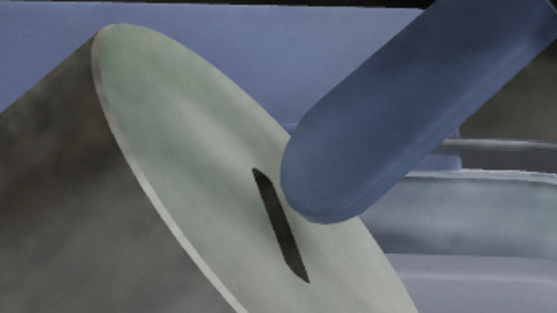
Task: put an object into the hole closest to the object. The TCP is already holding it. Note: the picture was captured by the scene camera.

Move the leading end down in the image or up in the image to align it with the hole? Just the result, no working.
Down
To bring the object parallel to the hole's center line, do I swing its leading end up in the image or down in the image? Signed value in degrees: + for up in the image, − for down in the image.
+1
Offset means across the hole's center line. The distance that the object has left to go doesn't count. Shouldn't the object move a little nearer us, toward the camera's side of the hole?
No
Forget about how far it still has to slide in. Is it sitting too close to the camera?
Yes
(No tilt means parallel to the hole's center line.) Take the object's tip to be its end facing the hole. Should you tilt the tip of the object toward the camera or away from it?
away
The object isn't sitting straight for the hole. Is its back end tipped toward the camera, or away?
Away
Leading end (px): (288, 201)
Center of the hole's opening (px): (279, 223)
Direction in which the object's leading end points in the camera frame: [-0.76, 0.64, 0.08]
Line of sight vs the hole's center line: 73°
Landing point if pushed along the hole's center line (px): (270, 215)
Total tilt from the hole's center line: 3°
